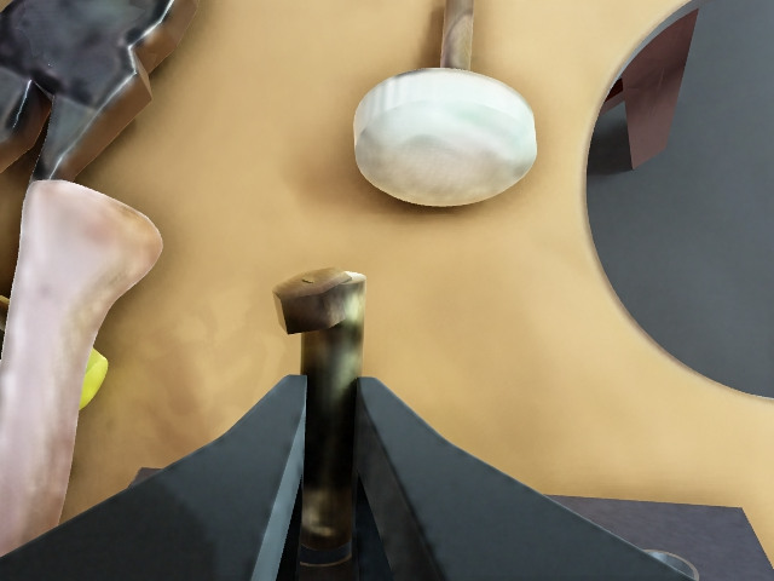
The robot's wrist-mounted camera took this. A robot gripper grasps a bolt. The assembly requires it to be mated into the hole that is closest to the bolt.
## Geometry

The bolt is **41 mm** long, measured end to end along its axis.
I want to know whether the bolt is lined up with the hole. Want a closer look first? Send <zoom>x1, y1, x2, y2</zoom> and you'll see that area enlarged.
<zoom>130, 241, 470, 581</zoom>
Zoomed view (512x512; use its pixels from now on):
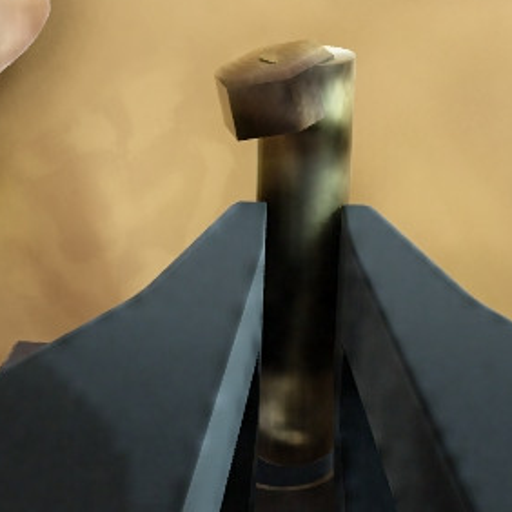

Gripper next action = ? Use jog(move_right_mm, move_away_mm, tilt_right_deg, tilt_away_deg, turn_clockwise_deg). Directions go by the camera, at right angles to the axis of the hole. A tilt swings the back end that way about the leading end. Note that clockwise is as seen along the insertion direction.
jog(-0.7, 0.0, -1, -5, 0)

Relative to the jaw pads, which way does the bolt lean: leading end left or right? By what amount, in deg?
Right, 1.1°

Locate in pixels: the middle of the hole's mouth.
[284, 459]

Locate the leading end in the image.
[291, 451]

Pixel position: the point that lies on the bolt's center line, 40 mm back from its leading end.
[299, 55]

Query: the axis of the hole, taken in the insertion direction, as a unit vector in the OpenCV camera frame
[-0.03, 0.94, 0.34]

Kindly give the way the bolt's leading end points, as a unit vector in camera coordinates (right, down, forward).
[-0.04, 0.96, 0.27]

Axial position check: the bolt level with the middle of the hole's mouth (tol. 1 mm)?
Yes

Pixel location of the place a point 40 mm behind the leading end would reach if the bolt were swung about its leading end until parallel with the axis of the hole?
[295, 66]

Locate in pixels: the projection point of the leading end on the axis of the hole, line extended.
[284, 451]

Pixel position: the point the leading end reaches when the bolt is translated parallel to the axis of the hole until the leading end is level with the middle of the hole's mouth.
[291, 459]
